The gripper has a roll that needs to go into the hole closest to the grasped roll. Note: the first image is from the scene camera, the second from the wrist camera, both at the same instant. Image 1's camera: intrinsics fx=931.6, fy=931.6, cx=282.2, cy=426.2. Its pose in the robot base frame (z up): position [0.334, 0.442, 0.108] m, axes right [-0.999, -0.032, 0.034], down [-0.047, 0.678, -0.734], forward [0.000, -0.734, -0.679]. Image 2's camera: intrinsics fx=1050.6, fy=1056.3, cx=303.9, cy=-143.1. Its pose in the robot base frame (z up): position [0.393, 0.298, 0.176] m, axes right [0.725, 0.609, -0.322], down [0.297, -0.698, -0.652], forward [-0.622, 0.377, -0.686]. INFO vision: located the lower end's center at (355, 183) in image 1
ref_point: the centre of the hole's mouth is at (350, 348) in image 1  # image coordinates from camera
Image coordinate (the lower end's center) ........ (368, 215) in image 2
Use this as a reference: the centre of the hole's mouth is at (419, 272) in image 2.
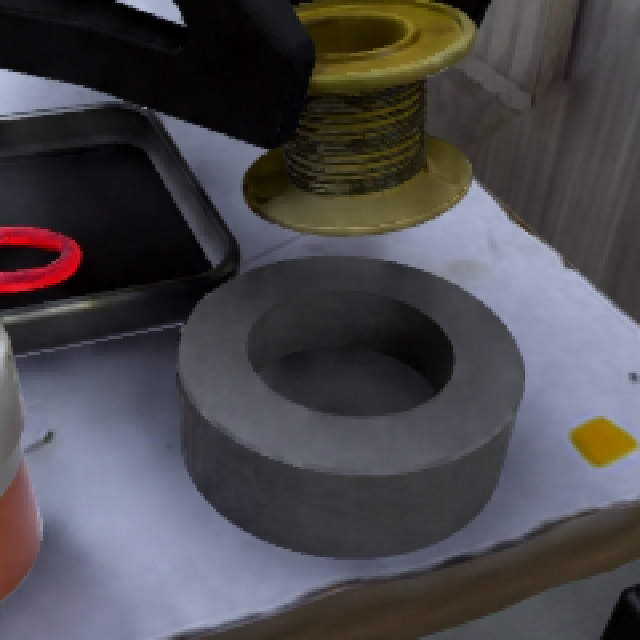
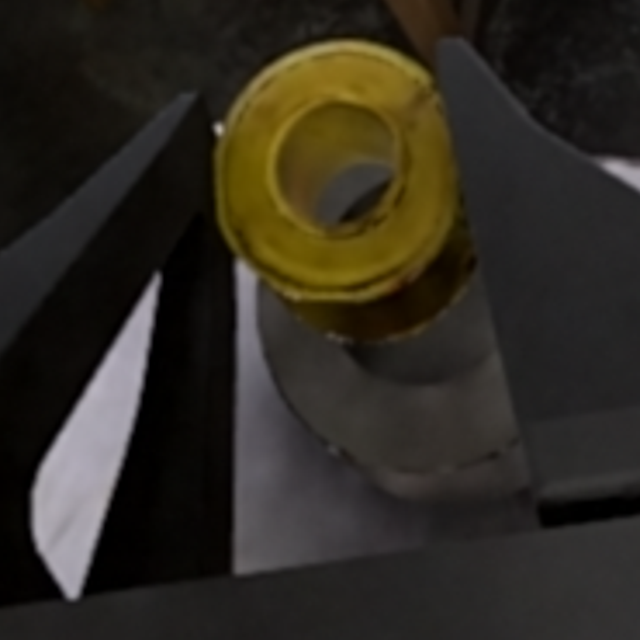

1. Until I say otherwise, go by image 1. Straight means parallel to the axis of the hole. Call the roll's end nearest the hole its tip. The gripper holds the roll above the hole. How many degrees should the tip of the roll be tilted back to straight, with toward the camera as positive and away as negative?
-2°
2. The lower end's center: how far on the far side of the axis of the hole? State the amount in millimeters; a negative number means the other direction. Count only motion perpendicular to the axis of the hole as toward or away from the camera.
2.3
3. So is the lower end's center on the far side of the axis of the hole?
Yes
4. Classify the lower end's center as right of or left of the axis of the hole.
Left
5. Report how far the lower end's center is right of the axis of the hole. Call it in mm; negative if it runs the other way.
-1.7
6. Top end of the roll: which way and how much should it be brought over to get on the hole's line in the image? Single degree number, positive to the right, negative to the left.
8°
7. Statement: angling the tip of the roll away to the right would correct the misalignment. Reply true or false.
false
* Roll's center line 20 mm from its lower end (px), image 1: (348, 34)
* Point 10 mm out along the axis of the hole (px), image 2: (402, 246)
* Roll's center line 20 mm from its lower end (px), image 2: (333, 163)
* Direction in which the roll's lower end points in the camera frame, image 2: [0.25, 0.58, 0.78]
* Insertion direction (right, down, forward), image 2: [0.32, 0.65, 0.69]
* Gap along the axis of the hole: 27.1 mm
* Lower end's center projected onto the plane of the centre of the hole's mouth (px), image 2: (418, 290)
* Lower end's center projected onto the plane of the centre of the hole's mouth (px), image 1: (340, 338)
